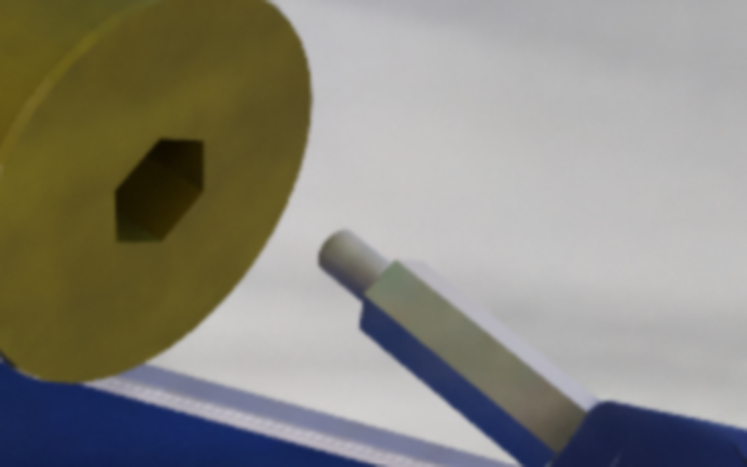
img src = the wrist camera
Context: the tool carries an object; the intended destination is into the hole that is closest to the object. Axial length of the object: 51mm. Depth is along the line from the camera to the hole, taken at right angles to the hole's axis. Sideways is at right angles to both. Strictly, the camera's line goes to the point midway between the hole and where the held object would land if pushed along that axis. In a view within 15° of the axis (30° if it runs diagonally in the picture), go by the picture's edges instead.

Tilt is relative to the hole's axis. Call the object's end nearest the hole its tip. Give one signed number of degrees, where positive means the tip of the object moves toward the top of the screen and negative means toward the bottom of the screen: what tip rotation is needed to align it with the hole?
-6

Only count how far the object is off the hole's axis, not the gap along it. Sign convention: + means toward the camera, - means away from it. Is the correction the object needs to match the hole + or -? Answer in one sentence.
The correction is -.

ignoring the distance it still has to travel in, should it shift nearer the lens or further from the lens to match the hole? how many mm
further from the lens, 2 mm

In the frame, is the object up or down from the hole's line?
It's up from the line in the frame.

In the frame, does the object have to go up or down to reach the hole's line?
It has to go down in the frame.

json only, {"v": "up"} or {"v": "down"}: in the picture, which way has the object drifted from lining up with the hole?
{"v": "up"}
